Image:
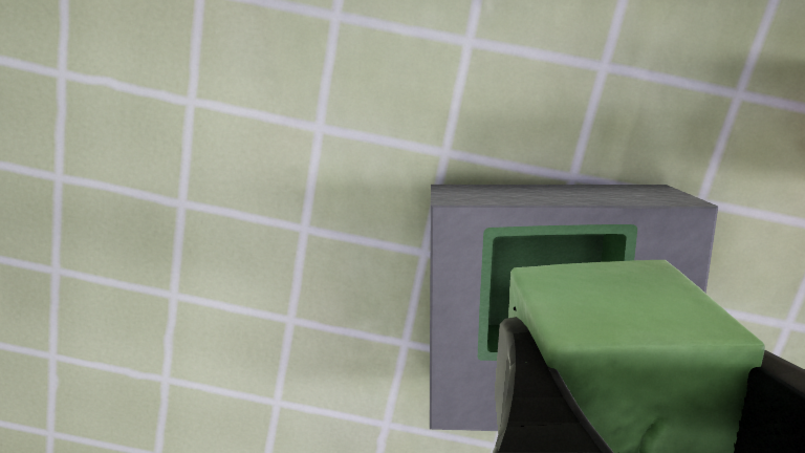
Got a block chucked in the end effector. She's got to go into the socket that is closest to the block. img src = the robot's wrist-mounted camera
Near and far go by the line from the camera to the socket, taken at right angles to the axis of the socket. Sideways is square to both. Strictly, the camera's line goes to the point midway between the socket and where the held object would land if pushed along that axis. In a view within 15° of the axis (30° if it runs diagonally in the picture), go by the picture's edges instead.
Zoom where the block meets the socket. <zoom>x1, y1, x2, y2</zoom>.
<zoom>350, 83, 720, 453</zoom>
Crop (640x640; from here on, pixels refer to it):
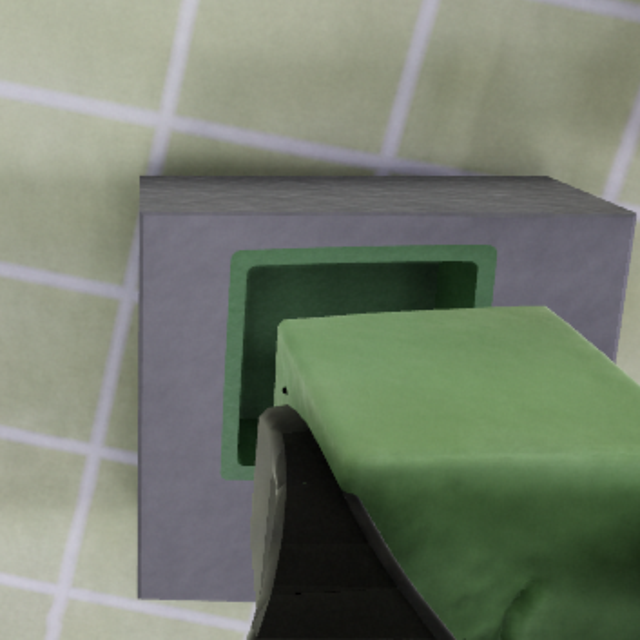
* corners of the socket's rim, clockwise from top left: [244, 259], [478, 261], [457, 469], [237, 465]
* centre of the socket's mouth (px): [353, 367]
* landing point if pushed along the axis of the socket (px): [337, 324]
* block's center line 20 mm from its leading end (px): [461, 515]
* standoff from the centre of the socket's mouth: 43.1 mm
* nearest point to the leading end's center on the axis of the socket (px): [423, 486]

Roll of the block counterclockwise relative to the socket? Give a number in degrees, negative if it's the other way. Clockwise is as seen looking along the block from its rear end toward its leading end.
1

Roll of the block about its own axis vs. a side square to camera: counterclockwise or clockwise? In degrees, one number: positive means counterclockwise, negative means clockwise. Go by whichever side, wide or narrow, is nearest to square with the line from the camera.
-34

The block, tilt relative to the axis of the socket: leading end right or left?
left
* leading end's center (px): [403, 431]

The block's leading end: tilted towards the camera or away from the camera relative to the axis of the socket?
towards
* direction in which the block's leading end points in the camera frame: [0.00, -0.29, 0.96]

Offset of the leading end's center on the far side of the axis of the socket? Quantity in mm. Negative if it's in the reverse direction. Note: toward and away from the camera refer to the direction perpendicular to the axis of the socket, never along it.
-8.6

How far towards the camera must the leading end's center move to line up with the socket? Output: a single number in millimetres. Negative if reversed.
-8.6
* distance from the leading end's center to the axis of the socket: 8.8 mm
